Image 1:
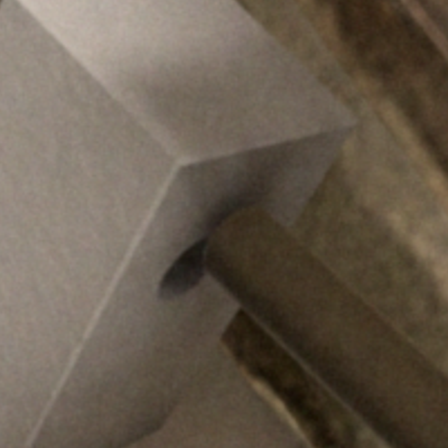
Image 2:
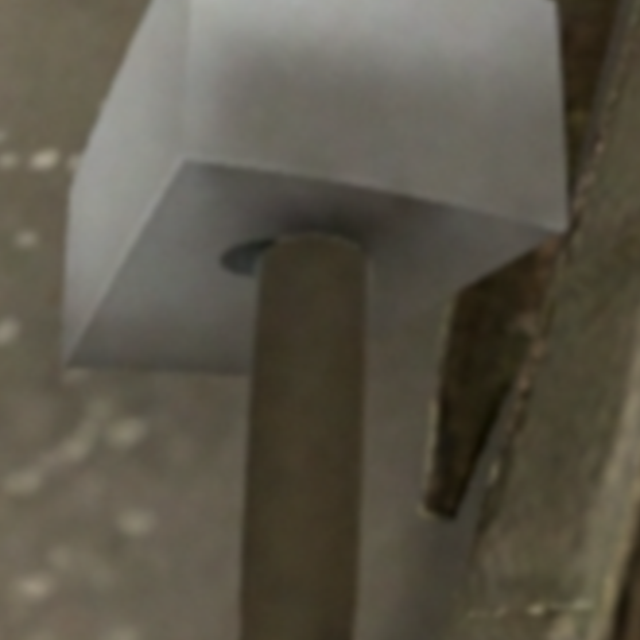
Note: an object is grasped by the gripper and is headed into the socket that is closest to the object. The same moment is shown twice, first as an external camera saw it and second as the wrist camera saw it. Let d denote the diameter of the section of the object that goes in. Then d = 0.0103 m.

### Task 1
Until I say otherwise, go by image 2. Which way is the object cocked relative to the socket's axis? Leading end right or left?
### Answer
Right
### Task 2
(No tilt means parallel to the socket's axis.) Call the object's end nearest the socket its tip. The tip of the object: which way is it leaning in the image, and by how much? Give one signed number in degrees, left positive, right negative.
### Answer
-2°
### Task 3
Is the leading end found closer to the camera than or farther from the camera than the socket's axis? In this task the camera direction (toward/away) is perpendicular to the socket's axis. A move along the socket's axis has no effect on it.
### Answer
Closer
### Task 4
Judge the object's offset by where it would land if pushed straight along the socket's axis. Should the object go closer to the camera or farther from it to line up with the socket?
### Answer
Farther
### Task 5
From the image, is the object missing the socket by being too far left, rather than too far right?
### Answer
No
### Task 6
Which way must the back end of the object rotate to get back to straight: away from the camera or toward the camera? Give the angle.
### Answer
Away from the camera, 7°
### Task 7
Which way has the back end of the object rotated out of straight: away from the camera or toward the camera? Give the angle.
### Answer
Toward the camera, 7°
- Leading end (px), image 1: [232, 237]
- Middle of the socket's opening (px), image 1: [191, 267]
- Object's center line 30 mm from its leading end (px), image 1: [411, 405]
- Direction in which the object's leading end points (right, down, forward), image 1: [-0.67, -0.67, 0.32]
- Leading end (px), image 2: [314, 257]
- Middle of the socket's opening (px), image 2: [276, 260]
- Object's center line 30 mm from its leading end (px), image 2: [300, 557]
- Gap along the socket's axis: 1.9 mm
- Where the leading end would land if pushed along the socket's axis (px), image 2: [314, 239]
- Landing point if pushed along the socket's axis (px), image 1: [221, 226]
